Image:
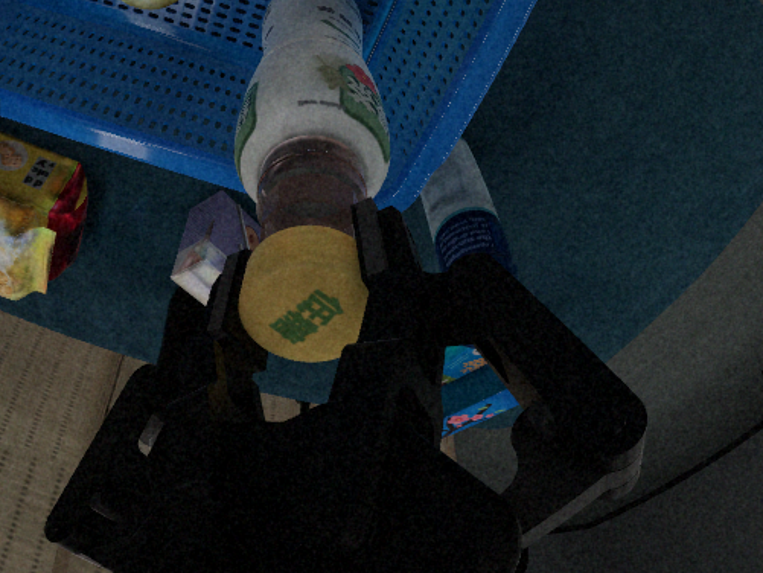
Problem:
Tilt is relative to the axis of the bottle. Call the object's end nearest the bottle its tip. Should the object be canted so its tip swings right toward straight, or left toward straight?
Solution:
Left
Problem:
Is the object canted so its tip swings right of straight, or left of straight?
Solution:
Right
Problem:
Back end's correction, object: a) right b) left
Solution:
a
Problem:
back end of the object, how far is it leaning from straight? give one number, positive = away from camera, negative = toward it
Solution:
-10°
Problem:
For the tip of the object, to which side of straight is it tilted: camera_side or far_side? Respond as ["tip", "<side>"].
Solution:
["tip", "far_side"]
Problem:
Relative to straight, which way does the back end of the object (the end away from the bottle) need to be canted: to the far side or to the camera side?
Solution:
Far side
